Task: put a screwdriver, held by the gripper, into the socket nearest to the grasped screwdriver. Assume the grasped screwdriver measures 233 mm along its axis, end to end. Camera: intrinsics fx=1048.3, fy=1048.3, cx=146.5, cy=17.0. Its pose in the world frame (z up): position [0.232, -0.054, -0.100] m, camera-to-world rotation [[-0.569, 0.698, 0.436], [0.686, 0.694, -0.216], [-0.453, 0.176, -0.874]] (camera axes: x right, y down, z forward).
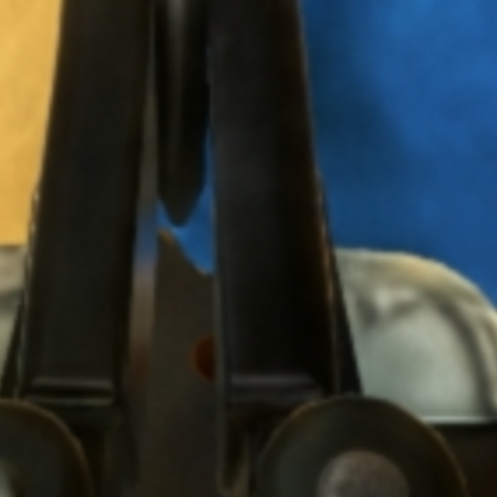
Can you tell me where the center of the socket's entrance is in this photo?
(221, 357)
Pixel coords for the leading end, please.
(179, 221)
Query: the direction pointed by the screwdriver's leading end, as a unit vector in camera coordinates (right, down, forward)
[0.03, 0.85, 0.53]
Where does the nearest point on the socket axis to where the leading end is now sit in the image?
(231, 189)
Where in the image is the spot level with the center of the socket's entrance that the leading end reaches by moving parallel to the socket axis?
(176, 389)
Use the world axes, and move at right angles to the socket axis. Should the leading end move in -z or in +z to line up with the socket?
-z
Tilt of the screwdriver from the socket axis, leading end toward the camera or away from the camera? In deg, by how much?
Toward, 6 degrees
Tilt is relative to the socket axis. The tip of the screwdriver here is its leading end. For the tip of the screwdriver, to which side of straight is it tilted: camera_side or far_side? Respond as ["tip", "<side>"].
["tip", "camera_side"]
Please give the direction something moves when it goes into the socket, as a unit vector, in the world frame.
[0.81, 0.42, -0.41]
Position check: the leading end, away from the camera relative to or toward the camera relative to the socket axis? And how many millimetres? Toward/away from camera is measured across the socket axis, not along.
Toward, 4 mm
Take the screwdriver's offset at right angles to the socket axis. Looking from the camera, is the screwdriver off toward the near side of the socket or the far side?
Near side
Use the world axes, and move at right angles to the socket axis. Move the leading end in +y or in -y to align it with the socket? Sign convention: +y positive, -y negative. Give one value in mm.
1
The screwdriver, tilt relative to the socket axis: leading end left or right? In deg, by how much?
Right, 2 degrees
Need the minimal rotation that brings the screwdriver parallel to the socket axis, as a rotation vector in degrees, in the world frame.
[-4, 4, -4]
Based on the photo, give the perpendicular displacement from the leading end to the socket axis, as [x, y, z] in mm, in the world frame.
[-3.3, 1.0, -5.5]
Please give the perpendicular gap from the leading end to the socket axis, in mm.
6 mm
